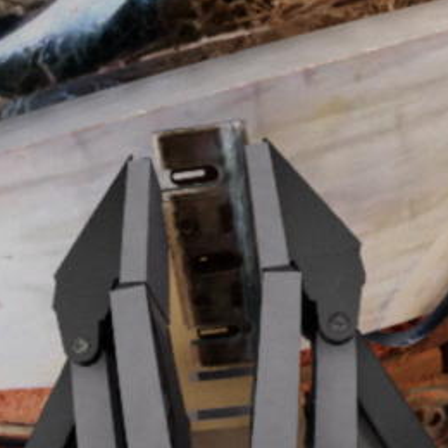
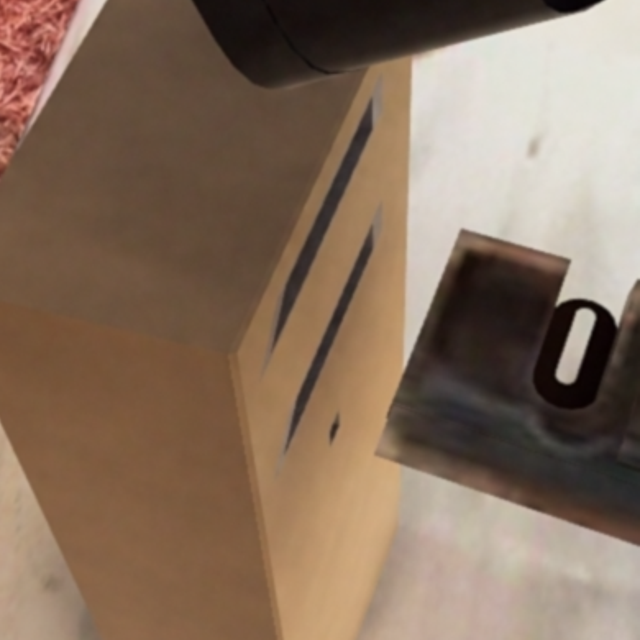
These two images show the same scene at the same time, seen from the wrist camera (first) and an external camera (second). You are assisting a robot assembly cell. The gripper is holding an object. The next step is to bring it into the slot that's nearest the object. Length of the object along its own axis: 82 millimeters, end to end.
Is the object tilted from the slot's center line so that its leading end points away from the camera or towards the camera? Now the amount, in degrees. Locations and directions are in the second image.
Towards, 8°

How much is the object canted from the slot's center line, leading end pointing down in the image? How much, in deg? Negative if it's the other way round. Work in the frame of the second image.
-6
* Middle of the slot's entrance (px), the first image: [236, 372]
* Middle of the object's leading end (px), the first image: [234, 363]
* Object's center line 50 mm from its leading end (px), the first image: [215, 230]
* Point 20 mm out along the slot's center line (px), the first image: [230, 334]
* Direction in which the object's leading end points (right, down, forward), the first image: [0.15, 0.98, 0.13]
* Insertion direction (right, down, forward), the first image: [0.15, 0.94, 0.30]
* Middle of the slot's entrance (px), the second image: [329, 336]
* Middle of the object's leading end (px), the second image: [417, 337]
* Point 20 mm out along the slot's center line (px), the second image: [534, 381]
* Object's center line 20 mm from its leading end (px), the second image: [630, 405]
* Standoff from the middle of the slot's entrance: 8.8 mm
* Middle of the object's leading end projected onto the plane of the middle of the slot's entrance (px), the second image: [328, 318]
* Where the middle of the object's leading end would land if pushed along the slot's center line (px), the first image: [236, 378]
